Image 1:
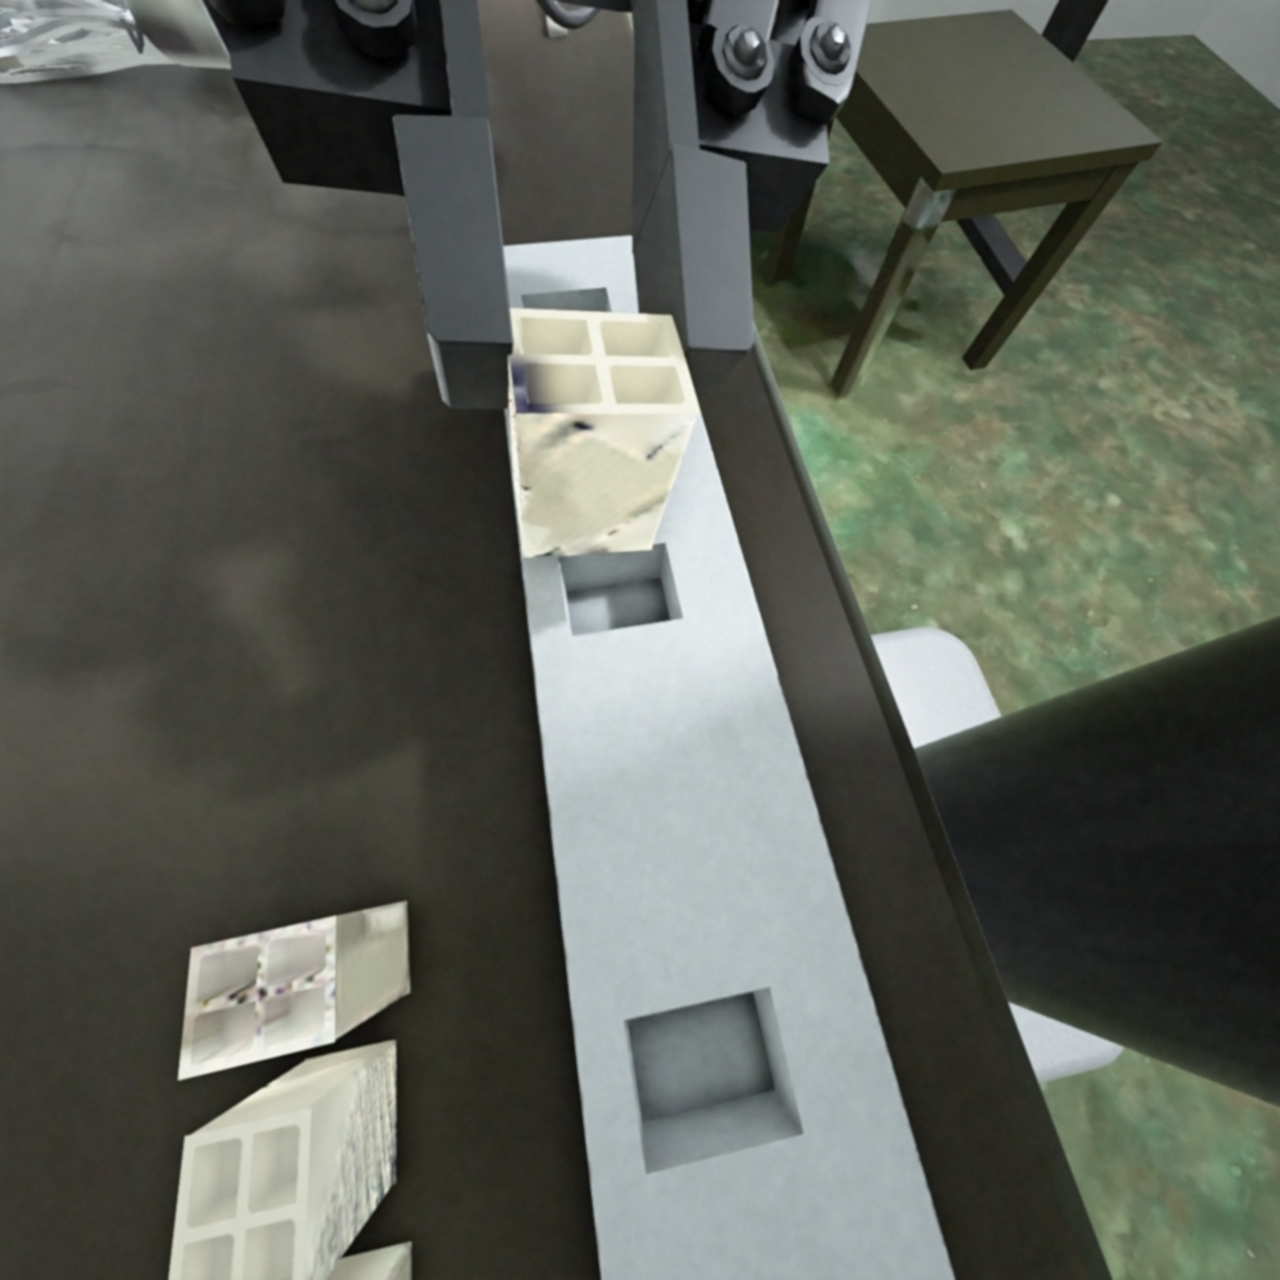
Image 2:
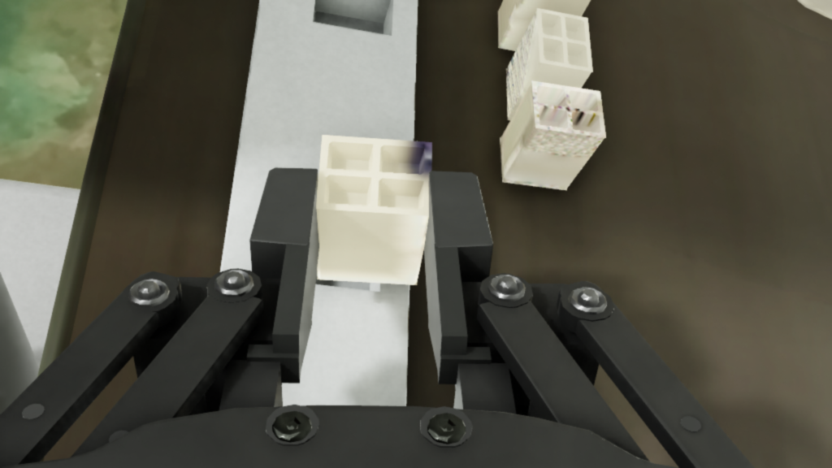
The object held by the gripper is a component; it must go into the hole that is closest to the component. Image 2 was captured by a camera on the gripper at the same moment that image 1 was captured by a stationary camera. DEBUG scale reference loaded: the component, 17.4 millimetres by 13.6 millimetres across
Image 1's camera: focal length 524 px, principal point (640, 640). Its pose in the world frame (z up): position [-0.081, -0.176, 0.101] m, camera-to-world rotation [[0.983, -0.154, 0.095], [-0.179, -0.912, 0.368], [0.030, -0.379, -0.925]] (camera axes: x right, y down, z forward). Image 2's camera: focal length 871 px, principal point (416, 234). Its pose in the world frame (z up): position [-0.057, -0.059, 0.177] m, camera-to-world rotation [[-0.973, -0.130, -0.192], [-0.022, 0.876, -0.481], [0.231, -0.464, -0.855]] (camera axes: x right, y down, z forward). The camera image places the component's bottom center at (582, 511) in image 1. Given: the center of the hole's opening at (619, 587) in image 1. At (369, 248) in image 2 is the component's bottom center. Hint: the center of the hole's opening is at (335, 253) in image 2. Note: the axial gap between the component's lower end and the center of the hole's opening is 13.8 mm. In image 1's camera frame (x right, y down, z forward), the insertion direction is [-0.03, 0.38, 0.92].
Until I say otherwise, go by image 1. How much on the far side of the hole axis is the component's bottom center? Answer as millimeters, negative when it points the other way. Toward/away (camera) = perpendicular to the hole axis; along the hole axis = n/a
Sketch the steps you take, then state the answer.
Image 1: bottom at (582, 511), hole at (619, 587)
Image 2: bottom at (369, 248), hole at (335, 253)
Let g be the gap along the axis, d the offset away from image 1's camera, and s the offset to the right in image 1
s ≈ -4.7 mm
In image 1 it looks 10.6 mm out along the axis: 0.47 g + 0.88 d + 0.05 s = 10.6
In image 2 it looks 2.8 mm out along the axis: 0.47 g - 0.88 d - 0.12 s = 2.8
Solving: g = 13.9 mm, d = 4.9 mm
Answer: +4.9

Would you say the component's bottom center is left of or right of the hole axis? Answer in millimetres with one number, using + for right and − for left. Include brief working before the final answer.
Bottom at (582, 511), hole at (619, 587)
Gap along the axis ≈ 13.8 mm
Pushed straight in, it lands at (588, 562)
Its miss has a component of 29.2 px left
Scale that way ≈ 6.2 px/mm
Offset = 29.2 / 6.2 = 4.7 mm
Answer: -4.7

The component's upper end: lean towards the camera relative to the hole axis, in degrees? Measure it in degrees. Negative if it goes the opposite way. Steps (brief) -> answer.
Bottom at (582, 511)
20 mm back along its center line: (596, 393)
If it were straight, that would be at (568, 393)
The difference has a component of 0.5 px farther from the camera
At about 7.21 px/mm, that's 0.5 / 7.21 = 0.1 mm
Its upper end leans asin(0.1 / 20) = 0° that way
Answer: 0

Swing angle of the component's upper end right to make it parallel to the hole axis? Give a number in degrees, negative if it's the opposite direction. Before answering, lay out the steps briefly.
Bottom at (582, 511)
20 mm back along its center line: (596, 393)
If it were straight, that would be at (568, 393)
The difference has a component of 27.9 px right
At about 9.67 px/mm, that's 27.9 / 9.67 = 2.9 mm
Its upper end leans asin(2.9 / 20) = 8° that way, so its bottom points left
Answer: -8
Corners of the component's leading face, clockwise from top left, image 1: (513, 473), (634, 470), (652, 549), (523, 557)
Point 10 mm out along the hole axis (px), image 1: (619, 554)
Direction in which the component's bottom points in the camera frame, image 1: [-0.17, 0.39, 0.91]
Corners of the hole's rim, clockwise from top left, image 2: (292, 215), (382, 227), (379, 291), (285, 280)
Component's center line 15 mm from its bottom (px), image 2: (372, 204)
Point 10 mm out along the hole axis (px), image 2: (344, 228)
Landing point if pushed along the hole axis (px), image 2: (355, 280)

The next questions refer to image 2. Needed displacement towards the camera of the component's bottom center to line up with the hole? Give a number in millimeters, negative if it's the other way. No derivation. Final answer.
-4.1

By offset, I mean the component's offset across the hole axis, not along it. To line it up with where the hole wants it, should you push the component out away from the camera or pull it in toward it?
Push out
